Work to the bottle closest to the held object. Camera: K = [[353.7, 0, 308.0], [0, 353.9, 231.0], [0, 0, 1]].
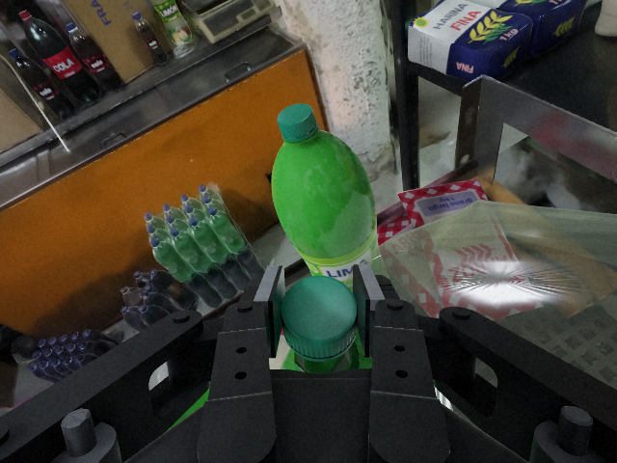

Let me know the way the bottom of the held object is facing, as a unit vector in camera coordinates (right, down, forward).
[0.04, 0.65, 0.76]
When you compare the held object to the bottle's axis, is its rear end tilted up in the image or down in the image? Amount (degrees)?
up, 1.2 degrees
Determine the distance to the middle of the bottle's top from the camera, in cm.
17.3 cm
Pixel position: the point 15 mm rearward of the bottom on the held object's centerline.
[319, 308]
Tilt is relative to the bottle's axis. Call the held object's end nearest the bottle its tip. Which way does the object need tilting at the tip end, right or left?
Right
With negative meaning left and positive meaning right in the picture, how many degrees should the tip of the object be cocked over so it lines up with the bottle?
13.1°
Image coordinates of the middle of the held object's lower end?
[319, 325]
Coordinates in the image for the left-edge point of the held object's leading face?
[283, 325]
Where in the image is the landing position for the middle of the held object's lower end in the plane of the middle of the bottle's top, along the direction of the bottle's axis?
[329, 341]
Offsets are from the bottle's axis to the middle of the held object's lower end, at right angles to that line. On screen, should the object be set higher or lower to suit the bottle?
lower
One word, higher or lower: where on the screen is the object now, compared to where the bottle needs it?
higher
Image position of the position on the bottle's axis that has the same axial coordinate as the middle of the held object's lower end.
[307, 331]
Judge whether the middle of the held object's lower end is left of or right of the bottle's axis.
right
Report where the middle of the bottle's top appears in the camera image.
[318, 348]
